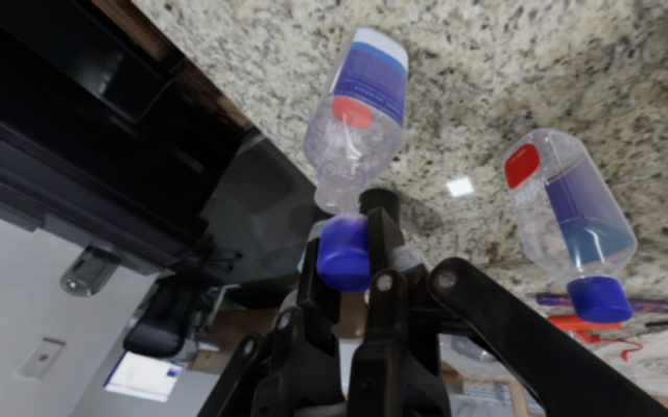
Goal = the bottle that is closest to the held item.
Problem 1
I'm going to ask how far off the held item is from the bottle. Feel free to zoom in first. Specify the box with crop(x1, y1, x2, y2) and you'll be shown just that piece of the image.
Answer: crop(260, 150, 450, 340)
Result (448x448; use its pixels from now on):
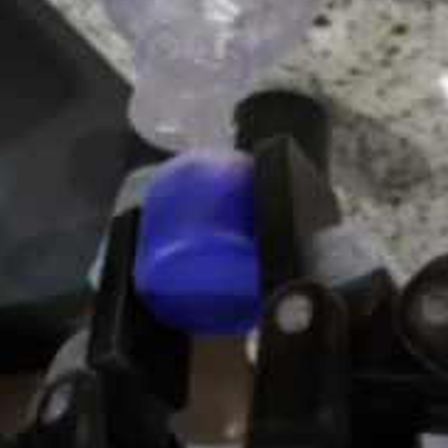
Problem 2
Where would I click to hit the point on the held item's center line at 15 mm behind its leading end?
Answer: (214, 258)
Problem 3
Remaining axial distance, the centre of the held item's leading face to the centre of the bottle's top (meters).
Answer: 0.0249 m
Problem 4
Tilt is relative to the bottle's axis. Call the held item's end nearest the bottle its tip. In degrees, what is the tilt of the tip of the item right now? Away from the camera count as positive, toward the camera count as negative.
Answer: +14°
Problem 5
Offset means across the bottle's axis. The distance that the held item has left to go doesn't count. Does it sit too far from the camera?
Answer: No.
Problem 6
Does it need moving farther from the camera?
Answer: Yes.
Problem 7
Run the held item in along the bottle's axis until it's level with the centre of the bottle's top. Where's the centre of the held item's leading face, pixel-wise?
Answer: (232, 114)
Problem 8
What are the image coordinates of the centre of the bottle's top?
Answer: (178, 121)
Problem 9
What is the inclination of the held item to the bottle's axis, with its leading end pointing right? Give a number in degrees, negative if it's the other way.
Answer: -6
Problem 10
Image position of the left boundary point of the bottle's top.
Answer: (127, 110)
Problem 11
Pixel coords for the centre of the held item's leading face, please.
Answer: (216, 203)
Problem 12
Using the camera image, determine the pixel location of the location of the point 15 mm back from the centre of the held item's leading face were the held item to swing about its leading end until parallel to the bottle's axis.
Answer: (204, 267)
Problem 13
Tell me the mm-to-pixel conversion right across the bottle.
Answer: 4.1
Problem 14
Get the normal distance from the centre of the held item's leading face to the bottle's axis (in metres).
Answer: 0.0138
